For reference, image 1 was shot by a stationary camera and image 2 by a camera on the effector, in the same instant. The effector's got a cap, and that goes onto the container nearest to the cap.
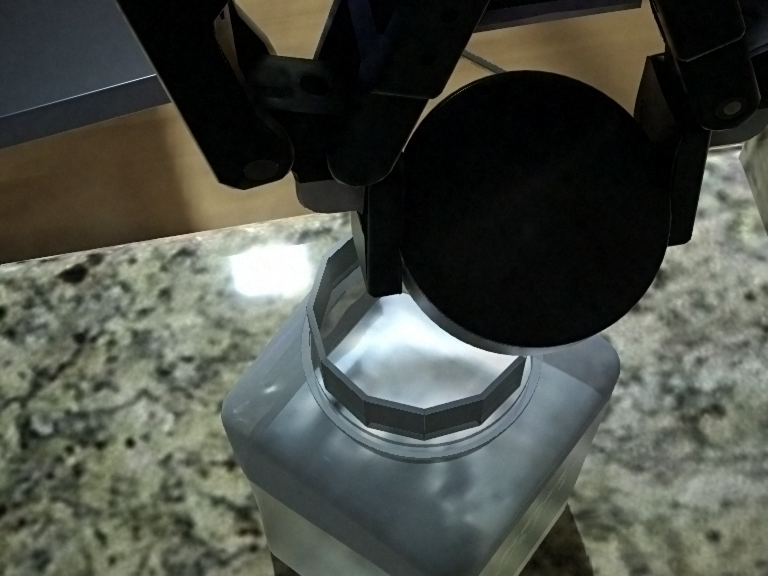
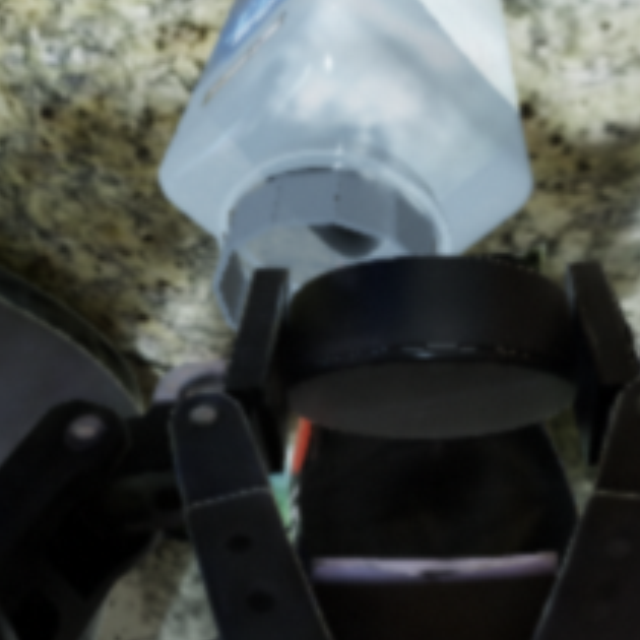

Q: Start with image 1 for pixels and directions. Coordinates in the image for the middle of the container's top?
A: (422, 306)

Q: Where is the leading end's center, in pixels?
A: (519, 224)

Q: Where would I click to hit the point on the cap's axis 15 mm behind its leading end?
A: (530, 211)

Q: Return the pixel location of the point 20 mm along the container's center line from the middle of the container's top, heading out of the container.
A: (423, 263)

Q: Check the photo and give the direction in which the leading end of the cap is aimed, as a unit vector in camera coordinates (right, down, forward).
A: [-0.05, 0.12, 0.99]

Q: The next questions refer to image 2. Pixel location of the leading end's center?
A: (429, 315)

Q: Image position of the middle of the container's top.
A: (326, 302)

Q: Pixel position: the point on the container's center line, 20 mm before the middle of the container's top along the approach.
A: (316, 373)

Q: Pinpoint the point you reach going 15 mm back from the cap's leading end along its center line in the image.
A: (430, 386)

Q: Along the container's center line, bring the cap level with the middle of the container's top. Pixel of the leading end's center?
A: (429, 271)

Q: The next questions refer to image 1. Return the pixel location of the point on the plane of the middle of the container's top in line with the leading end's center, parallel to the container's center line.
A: (515, 251)

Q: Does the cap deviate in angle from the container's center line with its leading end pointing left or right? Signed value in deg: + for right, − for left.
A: -6

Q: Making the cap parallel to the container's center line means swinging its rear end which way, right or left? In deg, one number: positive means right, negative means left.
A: -6

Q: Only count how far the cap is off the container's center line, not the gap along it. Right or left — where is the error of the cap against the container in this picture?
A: Right

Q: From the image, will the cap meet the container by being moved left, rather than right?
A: Yes

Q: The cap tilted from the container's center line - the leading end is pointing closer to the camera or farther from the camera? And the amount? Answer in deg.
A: farther, 19°

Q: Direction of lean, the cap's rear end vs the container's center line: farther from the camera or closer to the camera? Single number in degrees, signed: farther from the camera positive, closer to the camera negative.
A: -19

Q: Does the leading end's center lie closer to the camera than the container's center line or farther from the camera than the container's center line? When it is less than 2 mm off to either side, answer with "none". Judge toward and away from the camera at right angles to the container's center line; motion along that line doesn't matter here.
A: farther

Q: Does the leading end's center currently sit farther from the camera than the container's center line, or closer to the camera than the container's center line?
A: farther
